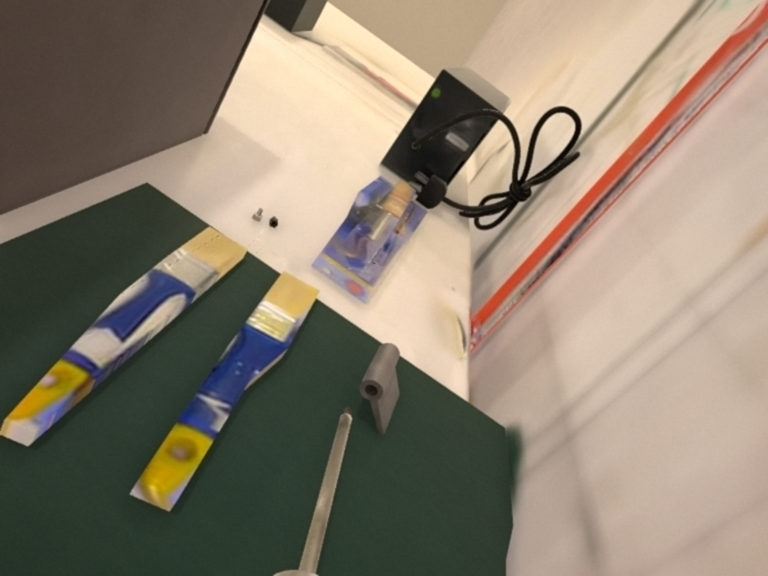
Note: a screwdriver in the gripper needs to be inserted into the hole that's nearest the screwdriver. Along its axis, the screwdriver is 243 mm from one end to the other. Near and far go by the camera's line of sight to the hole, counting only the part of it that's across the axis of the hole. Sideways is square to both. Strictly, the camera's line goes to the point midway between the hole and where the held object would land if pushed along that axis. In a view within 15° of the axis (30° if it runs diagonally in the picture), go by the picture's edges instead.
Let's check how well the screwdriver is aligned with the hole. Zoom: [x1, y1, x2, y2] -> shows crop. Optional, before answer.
[290, 360, 390, 460]
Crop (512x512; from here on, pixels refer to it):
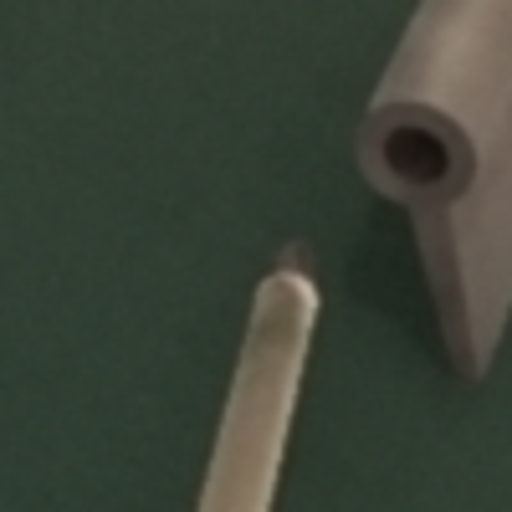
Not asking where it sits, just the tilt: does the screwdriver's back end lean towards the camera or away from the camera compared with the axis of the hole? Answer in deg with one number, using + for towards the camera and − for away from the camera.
8
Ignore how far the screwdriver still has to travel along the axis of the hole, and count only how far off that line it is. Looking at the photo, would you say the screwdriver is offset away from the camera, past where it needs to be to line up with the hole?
Yes
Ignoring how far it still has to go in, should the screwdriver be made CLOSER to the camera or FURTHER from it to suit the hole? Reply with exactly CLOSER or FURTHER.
CLOSER
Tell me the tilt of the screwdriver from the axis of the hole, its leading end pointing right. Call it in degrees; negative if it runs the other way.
-8
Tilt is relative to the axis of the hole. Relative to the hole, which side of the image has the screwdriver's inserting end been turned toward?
Left
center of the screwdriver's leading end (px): [300, 246]
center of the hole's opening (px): [415, 155]
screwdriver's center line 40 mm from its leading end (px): [245, 479]
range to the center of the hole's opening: 31.0 cm
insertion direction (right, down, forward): [0.24, -0.38, 0.89]
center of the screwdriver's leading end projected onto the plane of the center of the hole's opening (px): [347, 154]
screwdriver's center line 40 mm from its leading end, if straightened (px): [171, 496]
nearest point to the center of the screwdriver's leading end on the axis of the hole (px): [372, 248]
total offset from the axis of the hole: 8.0 mm
